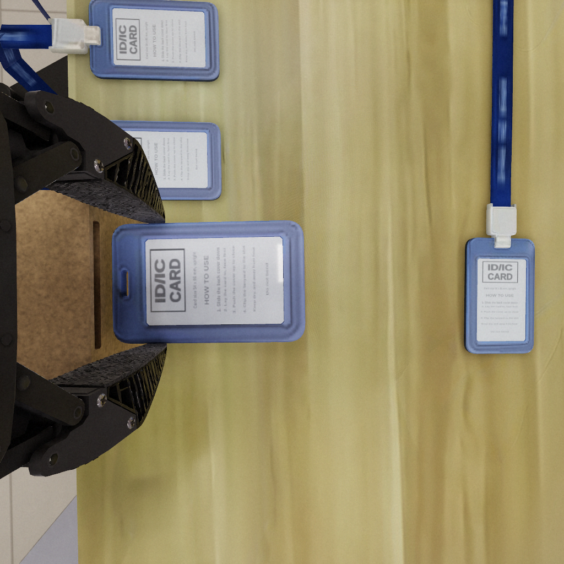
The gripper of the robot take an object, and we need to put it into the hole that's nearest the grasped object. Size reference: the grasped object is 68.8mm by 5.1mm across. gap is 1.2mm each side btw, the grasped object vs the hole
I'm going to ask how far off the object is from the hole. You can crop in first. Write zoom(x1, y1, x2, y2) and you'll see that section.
zoom(20, 90, 350, 420)
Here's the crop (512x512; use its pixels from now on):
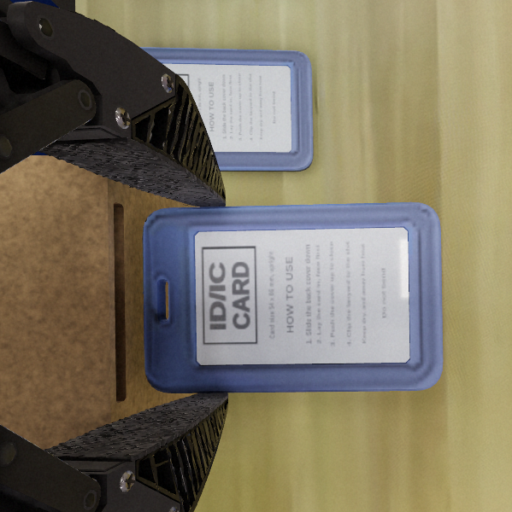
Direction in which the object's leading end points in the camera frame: [-1.00, 0.02, 0.04]

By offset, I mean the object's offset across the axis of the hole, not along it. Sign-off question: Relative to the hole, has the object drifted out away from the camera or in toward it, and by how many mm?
Out away from the camera, 7 mm

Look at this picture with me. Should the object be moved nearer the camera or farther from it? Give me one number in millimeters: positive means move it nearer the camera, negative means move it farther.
+7 mm
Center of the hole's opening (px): (119,302)

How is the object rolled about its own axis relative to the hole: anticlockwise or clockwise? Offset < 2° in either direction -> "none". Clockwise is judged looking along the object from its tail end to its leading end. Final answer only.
none

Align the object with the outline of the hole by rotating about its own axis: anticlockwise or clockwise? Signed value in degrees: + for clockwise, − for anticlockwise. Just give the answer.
0
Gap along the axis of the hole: 6 mm

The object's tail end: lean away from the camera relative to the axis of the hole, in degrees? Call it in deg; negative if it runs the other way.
-7
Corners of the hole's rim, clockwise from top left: (113,201), (123,205), (126,399), (116,404)
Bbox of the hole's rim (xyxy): [113, 201, 126, 404]
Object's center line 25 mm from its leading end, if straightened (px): (214,300)
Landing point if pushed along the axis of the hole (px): (129,301)
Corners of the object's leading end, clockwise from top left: (140,219), (147,221), (150,380), (143,382)
